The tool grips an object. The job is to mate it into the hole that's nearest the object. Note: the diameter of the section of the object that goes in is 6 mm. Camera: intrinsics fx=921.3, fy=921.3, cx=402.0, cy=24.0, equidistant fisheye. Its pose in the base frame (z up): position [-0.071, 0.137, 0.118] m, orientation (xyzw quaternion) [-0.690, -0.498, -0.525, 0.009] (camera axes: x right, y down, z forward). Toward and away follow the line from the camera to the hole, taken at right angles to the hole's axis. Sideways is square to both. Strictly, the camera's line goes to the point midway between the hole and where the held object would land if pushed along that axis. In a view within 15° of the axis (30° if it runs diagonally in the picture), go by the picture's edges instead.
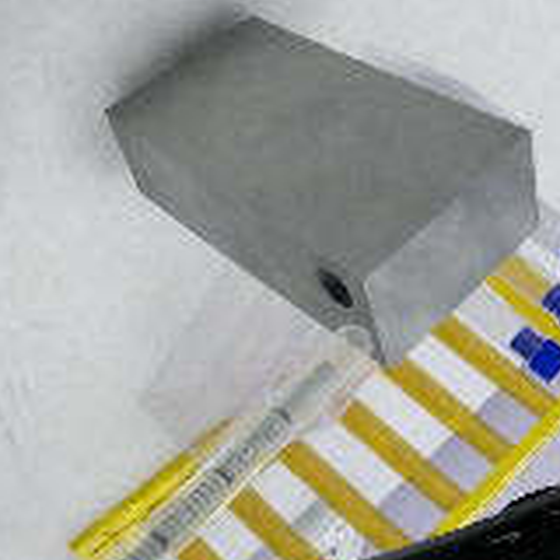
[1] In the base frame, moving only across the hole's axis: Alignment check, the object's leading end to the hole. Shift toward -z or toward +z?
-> -z
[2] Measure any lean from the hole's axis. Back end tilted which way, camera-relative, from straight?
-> Toward the camera.
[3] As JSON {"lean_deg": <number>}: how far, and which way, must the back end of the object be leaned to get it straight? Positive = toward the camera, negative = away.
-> {"lean_deg": -14}
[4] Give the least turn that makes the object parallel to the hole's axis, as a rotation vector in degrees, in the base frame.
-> [8, 0, 12]
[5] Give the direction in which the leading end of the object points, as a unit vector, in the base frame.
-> [0.24, 0.96, -0.14]
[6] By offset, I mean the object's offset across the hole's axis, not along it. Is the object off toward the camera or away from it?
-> toward
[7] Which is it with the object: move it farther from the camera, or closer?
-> Move it farther from the camera, 7.3 mm.
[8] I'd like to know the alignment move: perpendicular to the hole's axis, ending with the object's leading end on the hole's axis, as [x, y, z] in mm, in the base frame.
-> [4.2, -0.2, -10.2]
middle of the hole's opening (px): (334, 287)
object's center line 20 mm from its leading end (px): (279, 420)
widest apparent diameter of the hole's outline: 51 px
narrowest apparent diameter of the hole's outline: 18 px
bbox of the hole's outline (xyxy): [316, 267, 352, 307]
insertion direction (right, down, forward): [0.68, -0.48, 0.56]
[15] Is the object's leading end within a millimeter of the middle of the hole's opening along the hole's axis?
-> no
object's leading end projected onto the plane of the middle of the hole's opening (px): (381, 315)
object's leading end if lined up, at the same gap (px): (313, 305)
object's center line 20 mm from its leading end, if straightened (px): (263, 419)
